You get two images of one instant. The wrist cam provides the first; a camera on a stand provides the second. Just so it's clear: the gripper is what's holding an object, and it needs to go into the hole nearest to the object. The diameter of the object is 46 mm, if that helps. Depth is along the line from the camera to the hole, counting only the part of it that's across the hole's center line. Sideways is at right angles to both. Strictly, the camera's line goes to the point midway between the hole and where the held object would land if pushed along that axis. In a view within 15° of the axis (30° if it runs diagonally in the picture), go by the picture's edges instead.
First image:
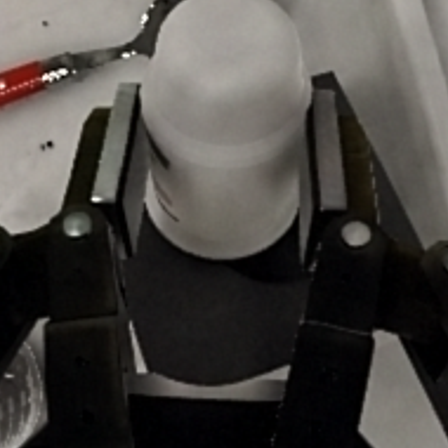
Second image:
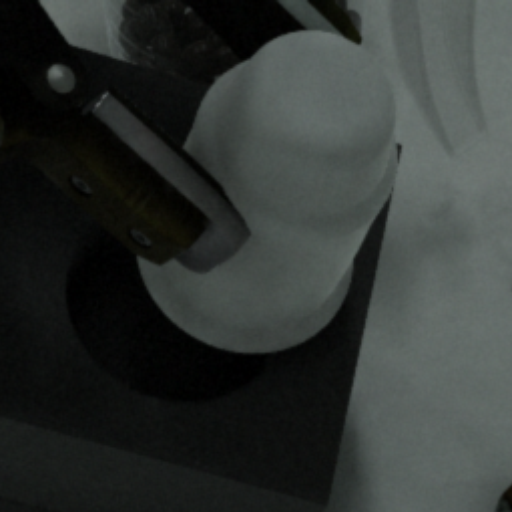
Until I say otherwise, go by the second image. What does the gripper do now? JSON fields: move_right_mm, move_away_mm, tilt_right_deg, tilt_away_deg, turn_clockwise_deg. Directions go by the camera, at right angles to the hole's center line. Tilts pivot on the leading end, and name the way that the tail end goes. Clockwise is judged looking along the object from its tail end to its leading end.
{"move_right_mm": -8.7, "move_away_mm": -14.6, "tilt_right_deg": 0, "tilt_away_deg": 0, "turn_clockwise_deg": 0}
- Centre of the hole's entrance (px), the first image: [277, 206]
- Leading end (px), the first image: [222, 184]
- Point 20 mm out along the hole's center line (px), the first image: [283, 176]
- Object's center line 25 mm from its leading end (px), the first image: [224, 141]
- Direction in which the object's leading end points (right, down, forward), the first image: [-0.05, 0.45, 0.89]
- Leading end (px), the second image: [245, 250]
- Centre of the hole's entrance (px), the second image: [178, 295]
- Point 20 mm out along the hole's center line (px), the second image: [196, 254]
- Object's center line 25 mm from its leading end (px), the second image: [270, 198]
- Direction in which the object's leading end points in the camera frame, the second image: [-0.25, 0.37, 0.90]
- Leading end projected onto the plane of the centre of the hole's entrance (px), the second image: [242, 256]
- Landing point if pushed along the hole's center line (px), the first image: [222, 188]
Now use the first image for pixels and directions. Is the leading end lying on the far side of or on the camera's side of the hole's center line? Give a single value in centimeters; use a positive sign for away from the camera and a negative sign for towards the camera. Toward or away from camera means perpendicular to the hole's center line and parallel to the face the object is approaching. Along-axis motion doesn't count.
+0.41
